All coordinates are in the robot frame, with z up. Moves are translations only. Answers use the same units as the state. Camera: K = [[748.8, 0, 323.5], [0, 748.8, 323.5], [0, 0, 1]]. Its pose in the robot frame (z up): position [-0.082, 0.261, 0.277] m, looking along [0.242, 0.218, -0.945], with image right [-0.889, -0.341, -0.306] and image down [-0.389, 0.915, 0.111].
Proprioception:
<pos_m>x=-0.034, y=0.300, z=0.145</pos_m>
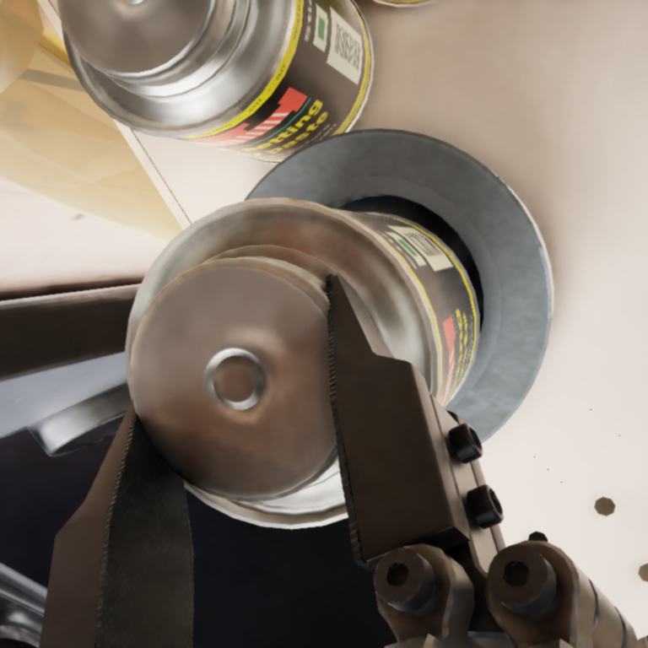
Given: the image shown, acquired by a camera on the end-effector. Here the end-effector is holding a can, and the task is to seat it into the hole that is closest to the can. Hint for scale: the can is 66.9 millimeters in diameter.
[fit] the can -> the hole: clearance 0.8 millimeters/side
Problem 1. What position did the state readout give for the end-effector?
x=-0.034, y=0.300, z=0.145
